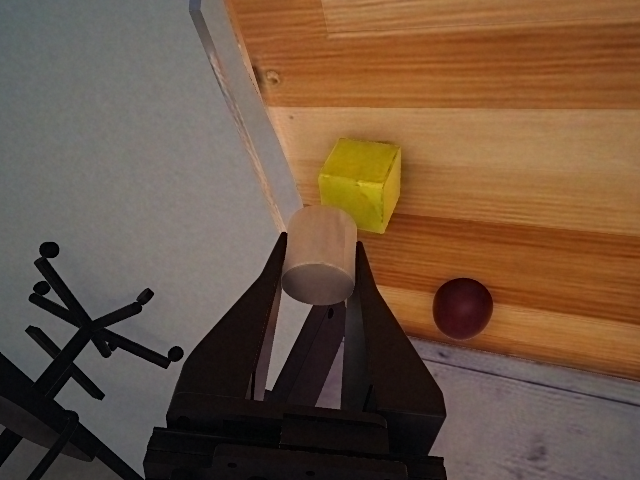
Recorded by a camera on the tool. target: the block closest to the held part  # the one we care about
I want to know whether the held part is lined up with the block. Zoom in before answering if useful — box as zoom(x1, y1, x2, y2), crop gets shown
zoom(230, 110, 430, 310)
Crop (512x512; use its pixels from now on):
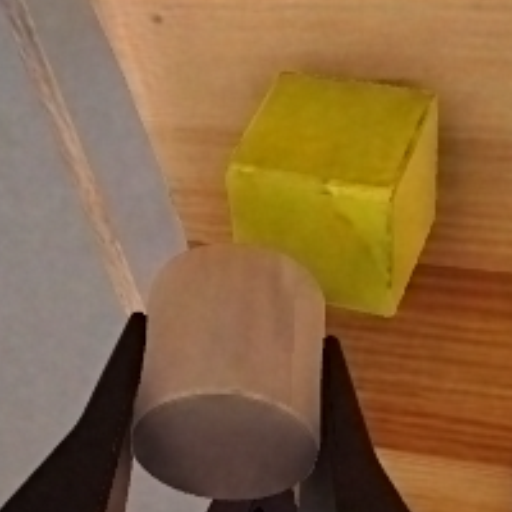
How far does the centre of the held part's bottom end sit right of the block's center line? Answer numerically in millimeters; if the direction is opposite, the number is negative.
-7
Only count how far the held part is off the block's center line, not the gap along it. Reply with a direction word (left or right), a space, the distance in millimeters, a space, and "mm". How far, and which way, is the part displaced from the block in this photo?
left 7 mm
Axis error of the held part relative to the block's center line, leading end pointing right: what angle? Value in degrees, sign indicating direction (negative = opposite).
-17
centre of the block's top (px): (309, 246)
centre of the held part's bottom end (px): (236, 300)
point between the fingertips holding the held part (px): (238, 353)
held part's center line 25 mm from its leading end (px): (226, 424)
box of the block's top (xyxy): [220, 170, 393, 320]
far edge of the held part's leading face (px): (212, 352)
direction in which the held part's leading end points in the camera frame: [0.07, -0.76, 0.64]
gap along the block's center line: 16 mm
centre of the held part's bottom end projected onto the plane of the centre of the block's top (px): (271, 236)
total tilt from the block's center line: 18°
